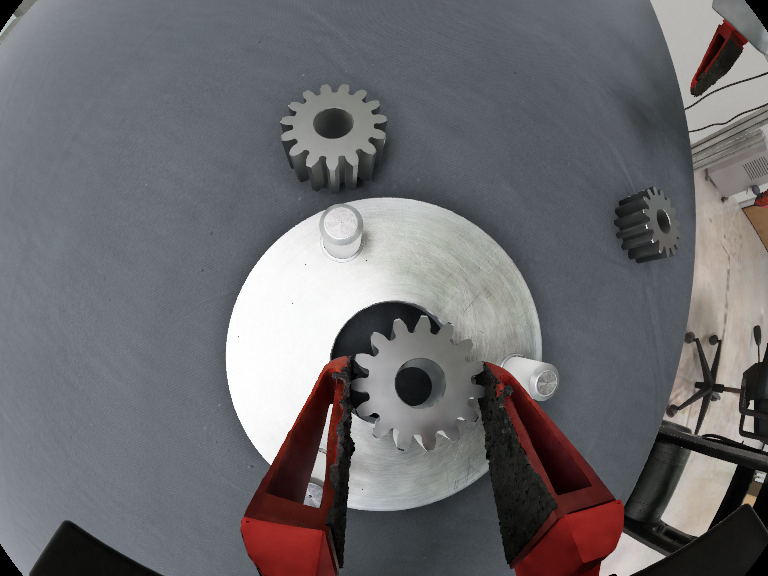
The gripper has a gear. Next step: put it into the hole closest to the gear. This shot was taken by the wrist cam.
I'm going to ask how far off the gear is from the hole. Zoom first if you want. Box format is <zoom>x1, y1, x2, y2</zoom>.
<zoom>310, 250, 560, 500</zoom>
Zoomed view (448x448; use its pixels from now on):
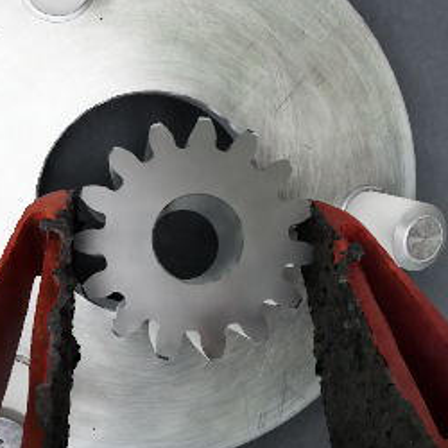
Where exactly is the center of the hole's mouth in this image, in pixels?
(152, 206)
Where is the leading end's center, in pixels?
(182, 244)
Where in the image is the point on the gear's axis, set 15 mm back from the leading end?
(191, 241)
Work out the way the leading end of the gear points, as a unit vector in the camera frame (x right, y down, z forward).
[-0.02, 0.34, 0.94]
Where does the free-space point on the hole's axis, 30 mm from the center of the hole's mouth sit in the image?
(178, 233)
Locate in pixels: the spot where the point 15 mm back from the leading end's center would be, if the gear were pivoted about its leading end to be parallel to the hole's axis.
(199, 262)
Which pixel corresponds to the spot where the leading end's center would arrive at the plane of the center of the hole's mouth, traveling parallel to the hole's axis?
(176, 237)
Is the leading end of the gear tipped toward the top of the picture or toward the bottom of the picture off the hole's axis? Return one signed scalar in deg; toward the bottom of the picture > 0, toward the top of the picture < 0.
+15
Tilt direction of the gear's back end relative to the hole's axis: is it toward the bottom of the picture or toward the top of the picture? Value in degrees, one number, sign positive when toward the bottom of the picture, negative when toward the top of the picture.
-15
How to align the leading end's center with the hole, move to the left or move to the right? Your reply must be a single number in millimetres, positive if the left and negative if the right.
+5.4
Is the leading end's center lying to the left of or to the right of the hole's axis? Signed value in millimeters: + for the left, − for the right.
-5.4
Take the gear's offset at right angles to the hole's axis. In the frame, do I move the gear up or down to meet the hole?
up
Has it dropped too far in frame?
Yes
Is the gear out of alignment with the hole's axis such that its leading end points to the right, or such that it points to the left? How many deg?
Right, 5°
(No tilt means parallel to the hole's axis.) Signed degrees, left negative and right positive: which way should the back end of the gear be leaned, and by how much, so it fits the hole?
+5°
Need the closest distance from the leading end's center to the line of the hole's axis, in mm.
9.0 mm
